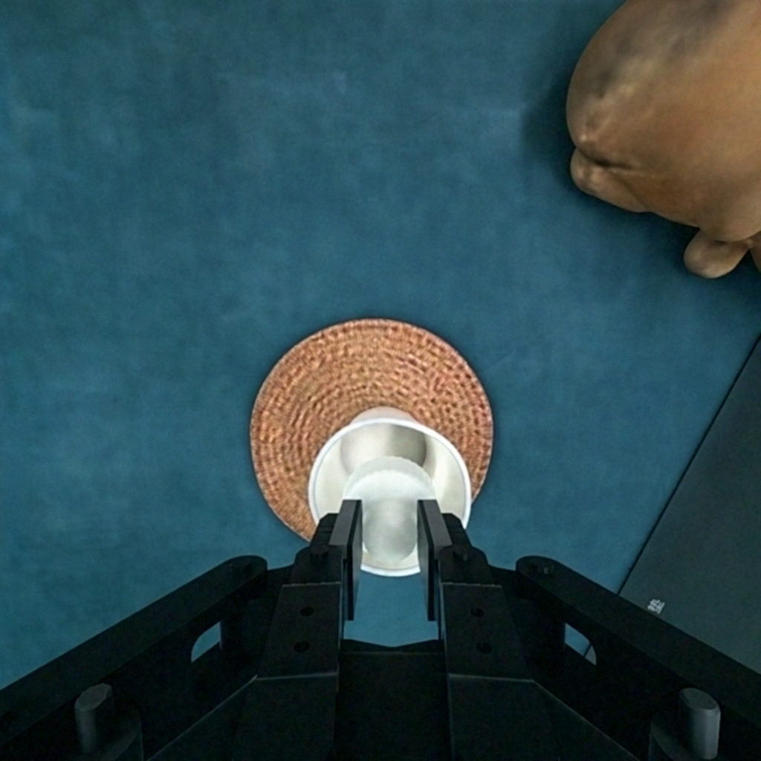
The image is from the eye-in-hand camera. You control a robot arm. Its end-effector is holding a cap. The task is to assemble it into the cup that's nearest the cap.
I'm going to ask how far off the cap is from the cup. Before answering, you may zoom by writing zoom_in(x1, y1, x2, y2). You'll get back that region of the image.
zoom_in(250, 390, 600, 740)
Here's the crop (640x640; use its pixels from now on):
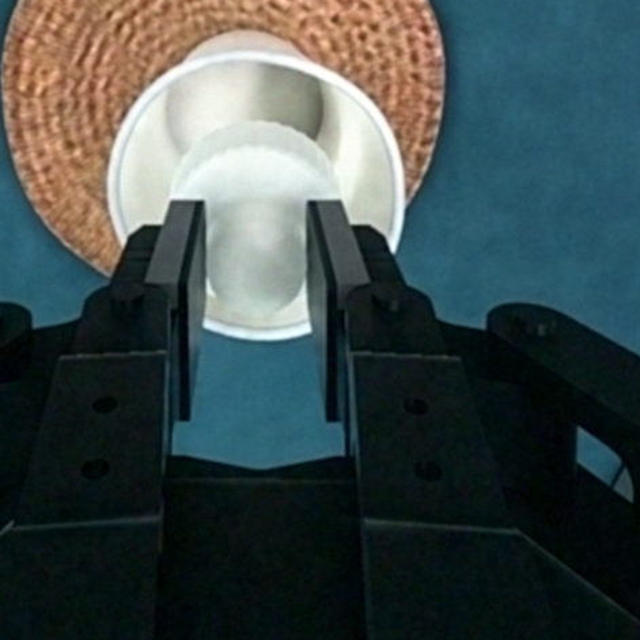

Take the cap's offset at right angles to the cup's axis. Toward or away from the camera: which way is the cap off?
Toward the camera

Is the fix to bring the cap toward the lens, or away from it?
Away from the lens, 5 mm.

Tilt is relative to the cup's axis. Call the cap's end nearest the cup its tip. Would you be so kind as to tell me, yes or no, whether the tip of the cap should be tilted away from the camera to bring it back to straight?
Yes

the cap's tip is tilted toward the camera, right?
yes

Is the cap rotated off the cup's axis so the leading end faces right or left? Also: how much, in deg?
Right, 4°

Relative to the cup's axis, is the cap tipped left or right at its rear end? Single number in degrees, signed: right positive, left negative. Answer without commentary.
-4

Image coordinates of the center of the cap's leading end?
[255, 199]

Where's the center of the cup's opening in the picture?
[256, 198]

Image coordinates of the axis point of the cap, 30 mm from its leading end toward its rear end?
[256, 278]

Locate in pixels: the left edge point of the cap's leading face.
[171, 210]

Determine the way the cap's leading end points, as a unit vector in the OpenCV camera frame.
[0.01, -0.23, 0.97]

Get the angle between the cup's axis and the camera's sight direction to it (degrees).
22°

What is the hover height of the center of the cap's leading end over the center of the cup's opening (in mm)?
11 mm

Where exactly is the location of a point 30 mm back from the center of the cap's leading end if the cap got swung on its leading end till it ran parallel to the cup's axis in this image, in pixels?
[265, 261]

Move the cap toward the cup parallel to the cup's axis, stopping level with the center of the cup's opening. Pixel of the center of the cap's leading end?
[252, 180]

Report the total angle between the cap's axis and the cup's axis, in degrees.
8°
